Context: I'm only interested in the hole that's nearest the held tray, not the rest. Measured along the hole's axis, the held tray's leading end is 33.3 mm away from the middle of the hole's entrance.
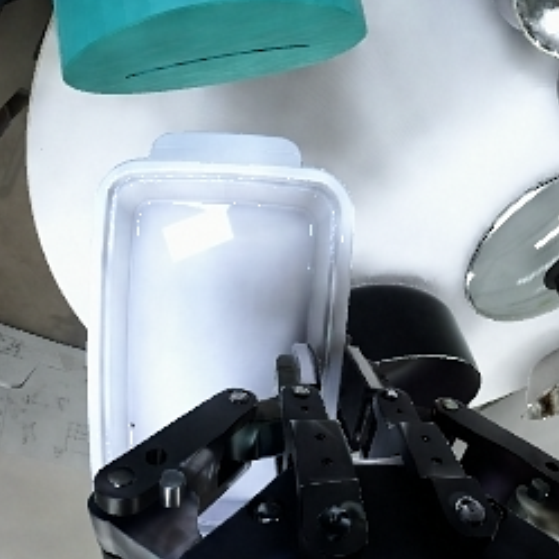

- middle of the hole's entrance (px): (215, 57)
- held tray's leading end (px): (226, 132)
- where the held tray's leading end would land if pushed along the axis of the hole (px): (213, 51)
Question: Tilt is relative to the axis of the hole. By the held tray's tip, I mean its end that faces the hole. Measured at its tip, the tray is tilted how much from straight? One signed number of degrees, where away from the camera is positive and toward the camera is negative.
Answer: +14.3°
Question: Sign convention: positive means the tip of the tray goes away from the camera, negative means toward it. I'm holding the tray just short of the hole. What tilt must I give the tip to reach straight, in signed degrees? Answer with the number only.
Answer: -14.3
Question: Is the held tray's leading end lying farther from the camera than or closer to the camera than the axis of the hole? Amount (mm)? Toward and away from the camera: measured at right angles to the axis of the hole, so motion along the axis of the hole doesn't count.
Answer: Unclear from this view: probably between 13.0 mm closer and 3.0 mm farther. I'd look again from closer, or from another side.
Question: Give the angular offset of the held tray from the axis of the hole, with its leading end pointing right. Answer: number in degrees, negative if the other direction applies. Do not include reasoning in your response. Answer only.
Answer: 12.7
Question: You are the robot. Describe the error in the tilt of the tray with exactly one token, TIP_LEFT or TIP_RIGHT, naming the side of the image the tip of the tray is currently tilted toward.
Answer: TIP_RIGHT
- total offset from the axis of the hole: 9.3 mm
